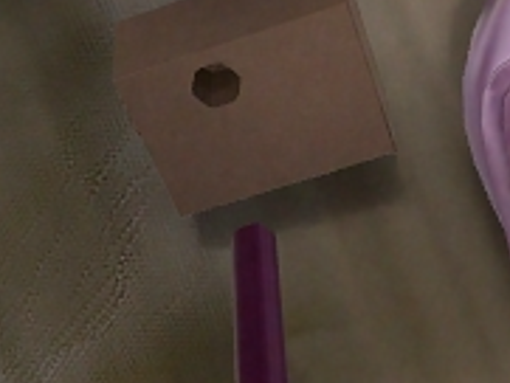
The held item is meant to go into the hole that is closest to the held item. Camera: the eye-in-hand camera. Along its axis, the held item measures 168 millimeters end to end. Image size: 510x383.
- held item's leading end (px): [253, 240]
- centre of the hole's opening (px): [216, 85]
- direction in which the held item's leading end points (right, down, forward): [-0.01, -0.65, 0.76]
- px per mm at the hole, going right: 5.0
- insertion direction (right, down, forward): [-0.01, -0.70, 0.71]
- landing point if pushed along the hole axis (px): [246, 99]
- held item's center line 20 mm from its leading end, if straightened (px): [257, 317]

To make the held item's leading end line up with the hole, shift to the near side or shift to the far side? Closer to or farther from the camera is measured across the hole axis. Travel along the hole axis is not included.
near side

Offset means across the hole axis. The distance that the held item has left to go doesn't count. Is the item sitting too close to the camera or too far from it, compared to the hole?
Too far

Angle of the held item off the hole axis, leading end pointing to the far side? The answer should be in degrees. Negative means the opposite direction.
+4

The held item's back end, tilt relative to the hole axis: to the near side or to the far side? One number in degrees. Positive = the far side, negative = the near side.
-4
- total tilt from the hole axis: 4°
